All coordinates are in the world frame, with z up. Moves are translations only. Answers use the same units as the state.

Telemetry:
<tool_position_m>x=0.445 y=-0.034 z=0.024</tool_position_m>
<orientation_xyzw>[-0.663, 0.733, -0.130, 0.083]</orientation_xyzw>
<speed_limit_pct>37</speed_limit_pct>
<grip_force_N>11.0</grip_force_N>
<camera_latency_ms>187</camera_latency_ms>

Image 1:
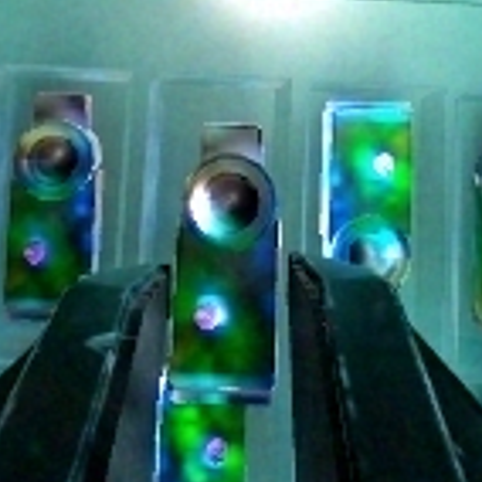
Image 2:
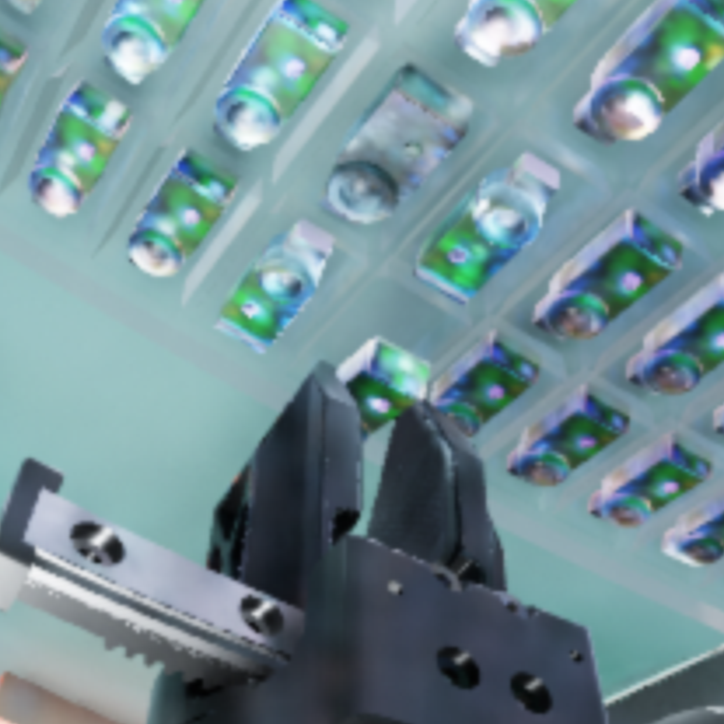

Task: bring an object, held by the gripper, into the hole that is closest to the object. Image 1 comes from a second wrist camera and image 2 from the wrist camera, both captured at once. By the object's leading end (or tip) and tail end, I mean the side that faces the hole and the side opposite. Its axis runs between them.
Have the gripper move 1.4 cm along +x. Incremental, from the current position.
x=0.014 y=0.000 z=0.000
